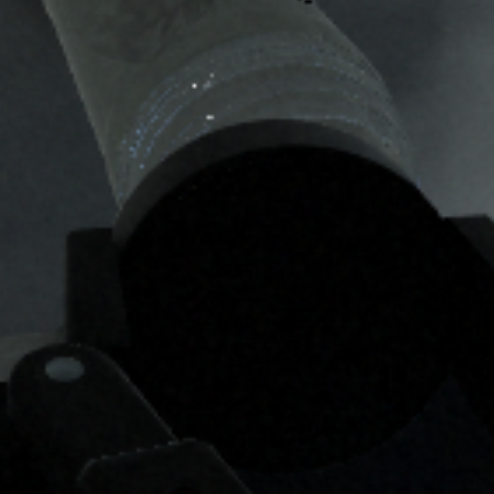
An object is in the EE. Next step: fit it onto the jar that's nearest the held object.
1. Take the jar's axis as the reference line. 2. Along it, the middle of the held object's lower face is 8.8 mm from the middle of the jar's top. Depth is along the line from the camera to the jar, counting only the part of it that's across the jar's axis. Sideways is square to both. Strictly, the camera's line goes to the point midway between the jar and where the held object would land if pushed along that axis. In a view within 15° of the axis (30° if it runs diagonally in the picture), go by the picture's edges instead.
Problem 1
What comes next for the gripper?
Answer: Swing the object's back end 19° farther from the camera, pivoting on its leading end. Shift the object 7.1 mm right. Then slide it straight on.
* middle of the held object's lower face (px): (269,279)
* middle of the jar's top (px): (291,221)
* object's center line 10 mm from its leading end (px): (283,309)
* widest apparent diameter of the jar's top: 282 px
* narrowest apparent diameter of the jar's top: 203 px
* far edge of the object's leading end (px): (340,411)
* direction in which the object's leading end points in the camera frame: [0.00, -0.26, 0.96]
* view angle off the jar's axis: 44°
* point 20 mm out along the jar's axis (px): (342,310)
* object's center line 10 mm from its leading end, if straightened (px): (293,326)
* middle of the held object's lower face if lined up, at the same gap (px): (313,258)
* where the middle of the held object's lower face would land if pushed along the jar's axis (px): (250,241)
